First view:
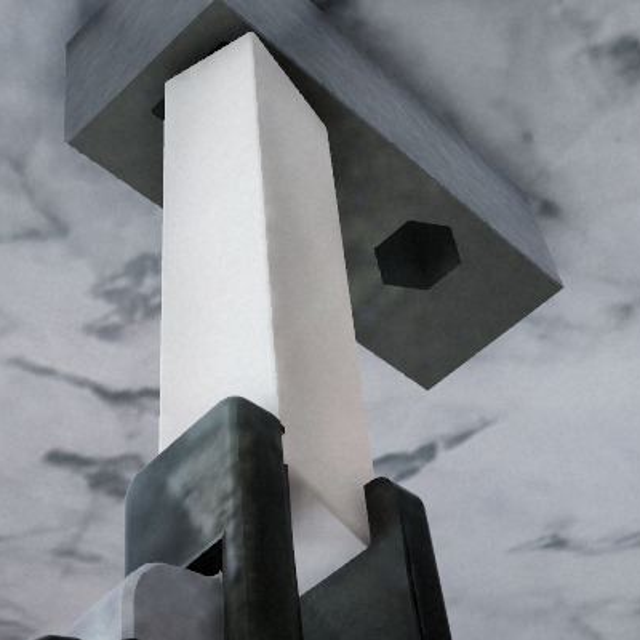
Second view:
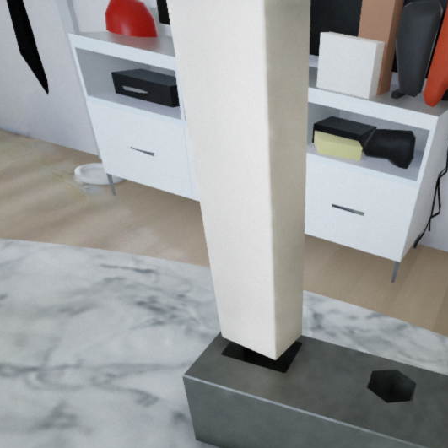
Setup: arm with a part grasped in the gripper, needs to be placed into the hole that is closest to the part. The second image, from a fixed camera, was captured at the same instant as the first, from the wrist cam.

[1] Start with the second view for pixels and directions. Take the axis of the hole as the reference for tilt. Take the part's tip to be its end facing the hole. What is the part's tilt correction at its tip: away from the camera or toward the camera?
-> The tip needs 2° toward the camera.
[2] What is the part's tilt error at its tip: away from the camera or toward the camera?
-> The tip is off by 2° away from the camera.
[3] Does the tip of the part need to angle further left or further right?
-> Further left
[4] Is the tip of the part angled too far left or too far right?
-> Too far right
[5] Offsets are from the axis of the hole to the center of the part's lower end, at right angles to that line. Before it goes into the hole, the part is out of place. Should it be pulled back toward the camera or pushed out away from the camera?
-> Pulled back
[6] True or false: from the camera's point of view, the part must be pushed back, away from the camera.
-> False
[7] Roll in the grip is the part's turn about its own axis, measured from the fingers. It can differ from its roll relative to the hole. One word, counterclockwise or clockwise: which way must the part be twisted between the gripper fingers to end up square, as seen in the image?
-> counterclockwise
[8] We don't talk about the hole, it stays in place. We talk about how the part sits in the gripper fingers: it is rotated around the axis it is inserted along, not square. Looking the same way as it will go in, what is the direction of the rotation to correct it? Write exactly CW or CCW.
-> CCW
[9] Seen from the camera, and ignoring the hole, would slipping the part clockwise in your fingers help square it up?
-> No
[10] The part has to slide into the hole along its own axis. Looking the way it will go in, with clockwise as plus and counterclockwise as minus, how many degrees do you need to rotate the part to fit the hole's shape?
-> -12°
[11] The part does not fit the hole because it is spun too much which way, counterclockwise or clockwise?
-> clockwise
